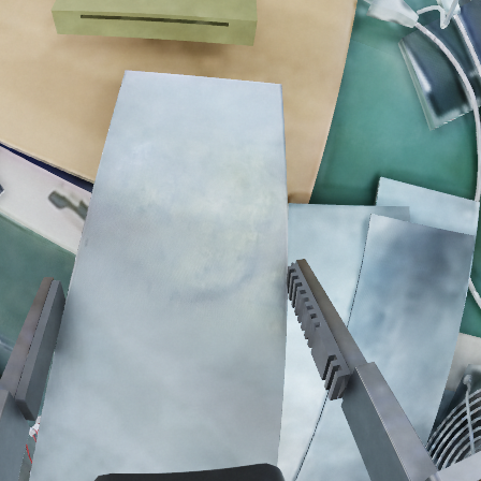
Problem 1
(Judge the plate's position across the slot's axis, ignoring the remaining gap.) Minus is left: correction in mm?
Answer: -31 mm
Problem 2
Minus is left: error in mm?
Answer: 31 mm
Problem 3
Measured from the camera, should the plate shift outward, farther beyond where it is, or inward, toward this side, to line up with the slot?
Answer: Inward
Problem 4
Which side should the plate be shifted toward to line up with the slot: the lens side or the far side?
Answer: the lens side
